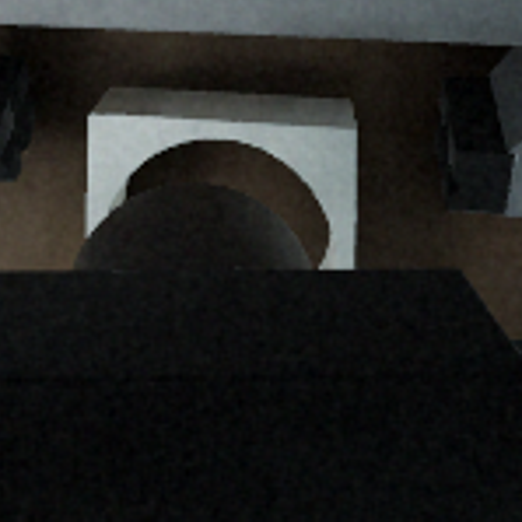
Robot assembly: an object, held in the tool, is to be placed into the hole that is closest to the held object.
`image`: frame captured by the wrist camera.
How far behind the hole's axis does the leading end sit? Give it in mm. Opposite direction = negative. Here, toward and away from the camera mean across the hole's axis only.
-6

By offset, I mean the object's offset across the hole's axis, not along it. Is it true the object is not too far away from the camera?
Yes

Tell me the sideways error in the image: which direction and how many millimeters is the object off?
Left, 2 mm

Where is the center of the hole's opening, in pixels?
(217, 255)

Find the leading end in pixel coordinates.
(191, 306)

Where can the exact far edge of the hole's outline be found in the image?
(192, 368)

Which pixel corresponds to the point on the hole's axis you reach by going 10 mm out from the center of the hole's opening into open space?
(211, 282)

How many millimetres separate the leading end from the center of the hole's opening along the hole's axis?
31 mm

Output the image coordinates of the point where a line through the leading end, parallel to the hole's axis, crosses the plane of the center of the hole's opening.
(212, 221)

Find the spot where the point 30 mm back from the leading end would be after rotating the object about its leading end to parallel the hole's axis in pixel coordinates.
(159, 440)
